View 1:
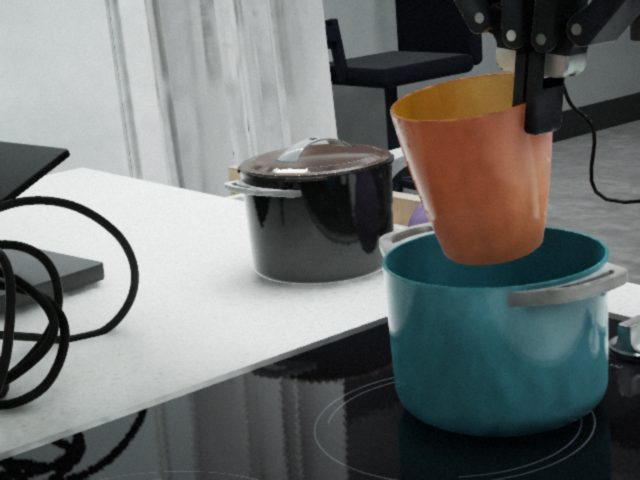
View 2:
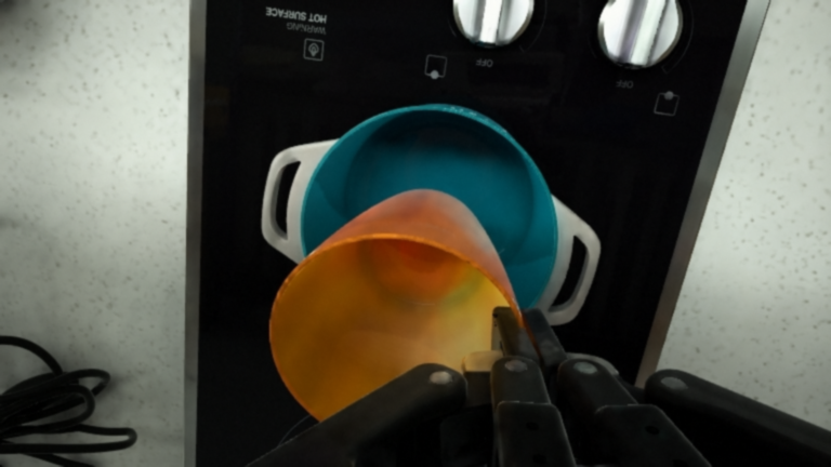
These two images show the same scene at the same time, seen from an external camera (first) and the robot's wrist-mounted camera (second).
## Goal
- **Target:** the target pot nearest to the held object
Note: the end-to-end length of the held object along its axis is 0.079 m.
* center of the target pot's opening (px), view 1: (494, 254)
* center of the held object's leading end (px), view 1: (493, 246)
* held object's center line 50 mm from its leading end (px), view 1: (478, 152)
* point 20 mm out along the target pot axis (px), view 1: (492, 216)
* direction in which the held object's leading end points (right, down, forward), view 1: [0.20, 0.92, 0.33]
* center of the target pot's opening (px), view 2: (425, 238)
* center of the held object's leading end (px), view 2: (425, 242)
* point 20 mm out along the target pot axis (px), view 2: (421, 253)
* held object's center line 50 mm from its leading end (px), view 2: (408, 303)
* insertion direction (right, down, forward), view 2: [0.11, -0.28, 0.95]
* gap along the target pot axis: 4.4 mm
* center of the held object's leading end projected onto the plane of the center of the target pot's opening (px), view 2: (426, 239)
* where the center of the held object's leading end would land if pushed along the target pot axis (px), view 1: (494, 254)
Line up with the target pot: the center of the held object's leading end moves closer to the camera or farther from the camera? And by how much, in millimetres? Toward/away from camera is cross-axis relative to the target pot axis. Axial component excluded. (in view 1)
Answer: farther, 0.5 mm
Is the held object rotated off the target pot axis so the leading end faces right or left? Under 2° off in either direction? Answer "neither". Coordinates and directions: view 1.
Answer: right
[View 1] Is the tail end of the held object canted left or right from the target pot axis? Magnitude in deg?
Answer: left, 6°
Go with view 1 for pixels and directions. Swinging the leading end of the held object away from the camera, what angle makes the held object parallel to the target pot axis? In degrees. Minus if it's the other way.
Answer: -6
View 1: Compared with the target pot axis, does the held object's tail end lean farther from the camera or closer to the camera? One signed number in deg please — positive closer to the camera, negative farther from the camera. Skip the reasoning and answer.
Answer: 6
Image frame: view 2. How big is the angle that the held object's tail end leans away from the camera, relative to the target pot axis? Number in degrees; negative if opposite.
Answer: 8
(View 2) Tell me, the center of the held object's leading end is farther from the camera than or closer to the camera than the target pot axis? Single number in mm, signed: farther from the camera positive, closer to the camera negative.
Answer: 0.4
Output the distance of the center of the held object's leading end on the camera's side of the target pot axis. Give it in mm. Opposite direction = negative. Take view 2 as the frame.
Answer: -0.4
